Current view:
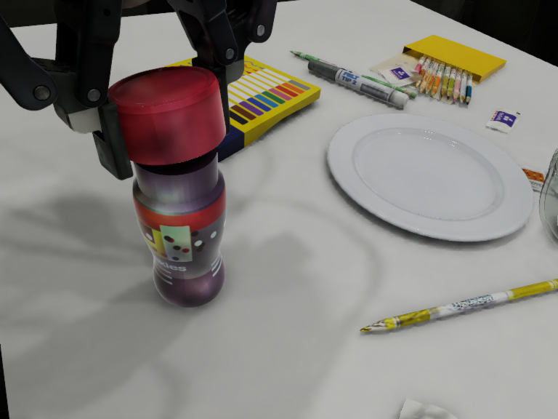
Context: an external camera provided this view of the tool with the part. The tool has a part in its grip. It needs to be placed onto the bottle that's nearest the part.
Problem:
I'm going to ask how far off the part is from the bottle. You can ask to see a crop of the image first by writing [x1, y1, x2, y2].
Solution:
[100, 70, 250, 220]
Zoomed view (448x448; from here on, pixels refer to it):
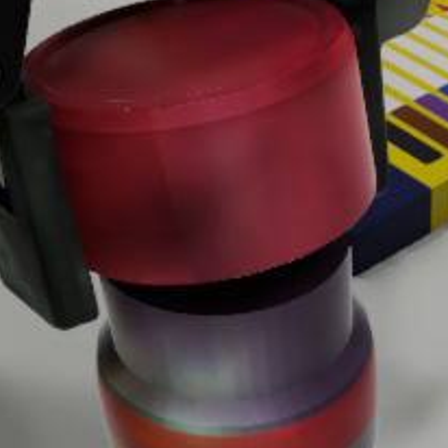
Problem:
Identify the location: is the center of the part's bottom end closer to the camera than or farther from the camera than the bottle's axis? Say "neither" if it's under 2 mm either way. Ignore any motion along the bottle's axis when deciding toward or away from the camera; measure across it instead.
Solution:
neither
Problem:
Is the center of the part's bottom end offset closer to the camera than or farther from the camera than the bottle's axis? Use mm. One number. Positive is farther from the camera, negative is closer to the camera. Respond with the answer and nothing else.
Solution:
+1
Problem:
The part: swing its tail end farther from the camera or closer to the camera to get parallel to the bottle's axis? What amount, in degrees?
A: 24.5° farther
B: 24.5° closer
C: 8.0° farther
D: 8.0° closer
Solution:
D
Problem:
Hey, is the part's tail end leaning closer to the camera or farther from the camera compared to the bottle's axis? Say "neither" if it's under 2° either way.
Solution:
farther
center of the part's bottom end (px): (223, 203)
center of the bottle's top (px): (225, 234)
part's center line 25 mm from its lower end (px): (186, 55)
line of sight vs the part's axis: 64.8°
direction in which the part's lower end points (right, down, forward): [0.07, 0.79, 0.60]
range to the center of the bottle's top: 21.2 cm
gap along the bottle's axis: 6 mm
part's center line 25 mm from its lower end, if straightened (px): (208, 62)
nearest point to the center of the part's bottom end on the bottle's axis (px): (222, 205)
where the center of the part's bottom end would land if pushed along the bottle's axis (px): (226, 232)
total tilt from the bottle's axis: 10.8°
